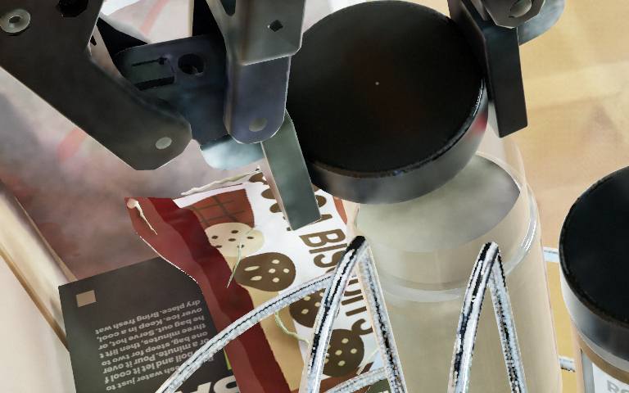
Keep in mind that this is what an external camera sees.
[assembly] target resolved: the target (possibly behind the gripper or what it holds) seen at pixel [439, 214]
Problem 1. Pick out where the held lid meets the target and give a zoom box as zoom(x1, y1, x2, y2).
zoom(190, 0, 580, 390)
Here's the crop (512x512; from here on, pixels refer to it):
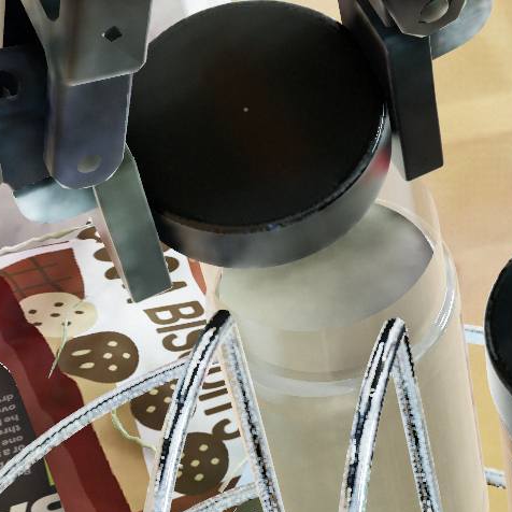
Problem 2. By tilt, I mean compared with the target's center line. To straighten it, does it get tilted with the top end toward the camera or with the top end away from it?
Top away
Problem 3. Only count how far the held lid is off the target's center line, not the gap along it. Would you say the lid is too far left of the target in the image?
Yes
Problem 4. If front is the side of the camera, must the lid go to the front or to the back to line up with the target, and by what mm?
To the front, 12.3 mm.
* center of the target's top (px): (327, 282)
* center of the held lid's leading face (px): (255, 151)
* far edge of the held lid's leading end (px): (232, 43)
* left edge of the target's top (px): (219, 306)
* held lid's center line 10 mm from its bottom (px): (247, 118)
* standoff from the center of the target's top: 22.4 mm
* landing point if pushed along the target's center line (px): (276, 236)
